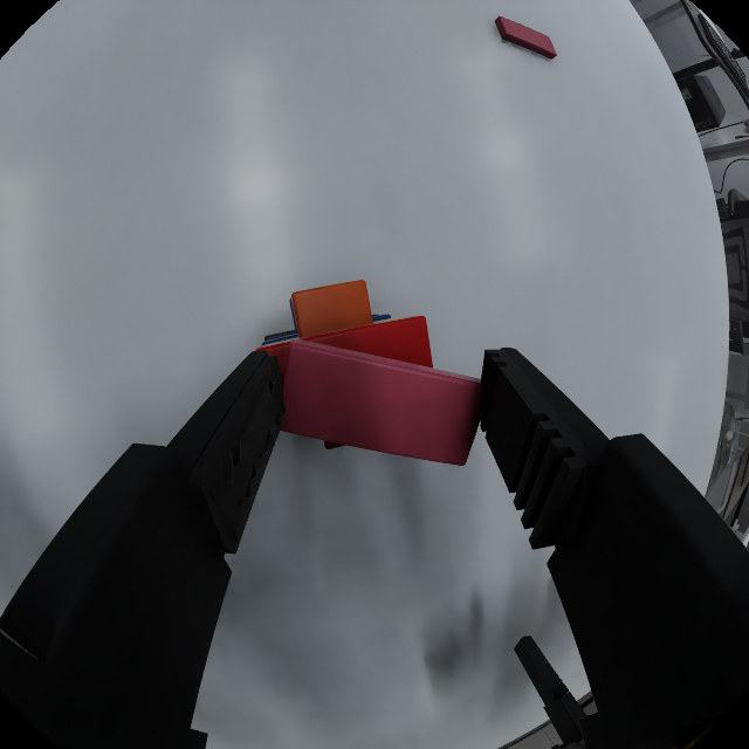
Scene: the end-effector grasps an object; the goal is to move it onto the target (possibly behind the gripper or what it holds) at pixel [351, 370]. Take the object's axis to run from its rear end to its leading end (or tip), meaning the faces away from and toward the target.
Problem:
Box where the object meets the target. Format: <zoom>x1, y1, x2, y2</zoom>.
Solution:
<zoom>170, 230, 520, 580</zoom>
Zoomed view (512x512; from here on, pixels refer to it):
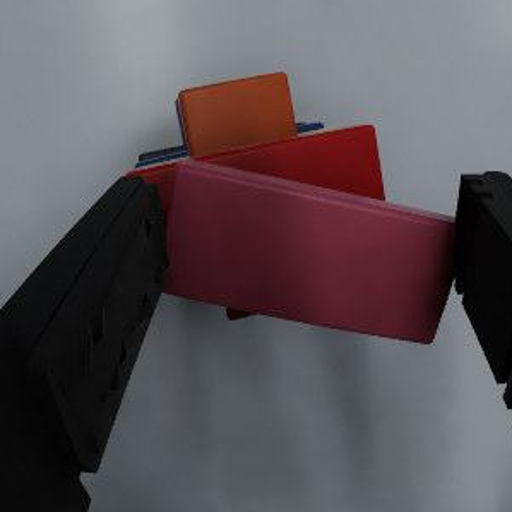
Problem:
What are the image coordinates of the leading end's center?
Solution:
(310, 248)
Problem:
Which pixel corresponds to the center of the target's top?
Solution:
(265, 205)
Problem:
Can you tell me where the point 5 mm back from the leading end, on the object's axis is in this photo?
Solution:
(311, 258)
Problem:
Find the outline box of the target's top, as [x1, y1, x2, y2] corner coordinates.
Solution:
[120, 122, 392, 293]
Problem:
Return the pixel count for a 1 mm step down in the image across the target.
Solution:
6.0
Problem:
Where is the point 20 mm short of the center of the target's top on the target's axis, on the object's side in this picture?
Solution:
(297, 228)
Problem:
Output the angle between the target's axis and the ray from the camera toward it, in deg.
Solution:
14°
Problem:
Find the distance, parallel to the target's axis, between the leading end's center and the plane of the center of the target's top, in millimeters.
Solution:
Can't tell exactly from nearly end-on: about 3 to 14 mm. A side view would help.
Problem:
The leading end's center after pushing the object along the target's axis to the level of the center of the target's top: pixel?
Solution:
(297, 238)
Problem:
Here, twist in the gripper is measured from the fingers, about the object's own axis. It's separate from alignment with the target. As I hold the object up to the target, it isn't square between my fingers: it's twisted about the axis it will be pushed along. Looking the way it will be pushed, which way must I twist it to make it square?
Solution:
Counterclockwise
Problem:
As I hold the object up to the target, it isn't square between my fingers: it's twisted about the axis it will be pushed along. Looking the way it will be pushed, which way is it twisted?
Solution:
Clockwise
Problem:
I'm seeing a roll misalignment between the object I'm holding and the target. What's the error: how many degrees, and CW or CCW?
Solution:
22° CW
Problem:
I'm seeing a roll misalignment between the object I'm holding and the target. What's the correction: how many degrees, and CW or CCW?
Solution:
22° CCW
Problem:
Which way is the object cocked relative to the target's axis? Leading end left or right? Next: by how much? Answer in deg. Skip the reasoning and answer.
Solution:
Right, 15°
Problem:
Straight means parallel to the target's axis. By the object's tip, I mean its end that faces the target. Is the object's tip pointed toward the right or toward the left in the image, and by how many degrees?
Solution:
Toward the right, 15°
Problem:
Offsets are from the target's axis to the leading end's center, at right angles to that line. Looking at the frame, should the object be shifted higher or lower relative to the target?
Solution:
Higher
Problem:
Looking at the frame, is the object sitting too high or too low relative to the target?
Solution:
Too low
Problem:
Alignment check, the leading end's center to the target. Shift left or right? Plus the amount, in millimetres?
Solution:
Left, 5 mm
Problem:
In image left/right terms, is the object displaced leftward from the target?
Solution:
No
